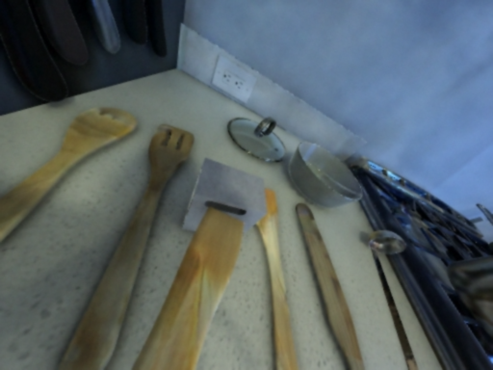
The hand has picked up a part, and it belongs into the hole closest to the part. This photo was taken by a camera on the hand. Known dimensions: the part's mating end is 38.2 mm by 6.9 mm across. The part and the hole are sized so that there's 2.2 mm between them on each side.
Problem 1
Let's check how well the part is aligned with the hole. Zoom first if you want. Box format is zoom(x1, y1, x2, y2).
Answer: zoom(60, 120, 310, 370)
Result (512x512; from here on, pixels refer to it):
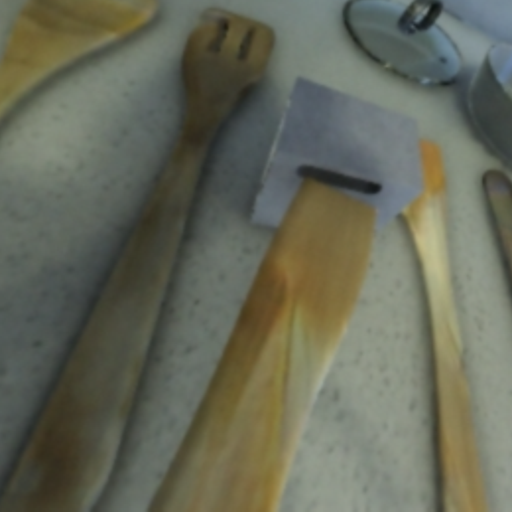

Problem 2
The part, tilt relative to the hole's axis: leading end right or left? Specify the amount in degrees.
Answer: right, 6 deg

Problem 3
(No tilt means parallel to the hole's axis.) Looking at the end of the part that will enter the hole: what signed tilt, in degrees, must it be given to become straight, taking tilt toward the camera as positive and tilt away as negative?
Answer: 24°

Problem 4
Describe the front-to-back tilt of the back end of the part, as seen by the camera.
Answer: Leaning toward the camera
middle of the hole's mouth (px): (340, 180)
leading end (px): (341, 195)
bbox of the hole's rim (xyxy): [296, 165, 381, 194]
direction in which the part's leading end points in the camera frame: [0.05, -0.40, 0.91]
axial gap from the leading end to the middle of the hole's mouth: 6.0 mm
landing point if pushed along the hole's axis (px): (342, 184)
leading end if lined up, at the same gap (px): (339, 191)
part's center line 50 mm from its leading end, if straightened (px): (328, 317)
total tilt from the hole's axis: 25 deg
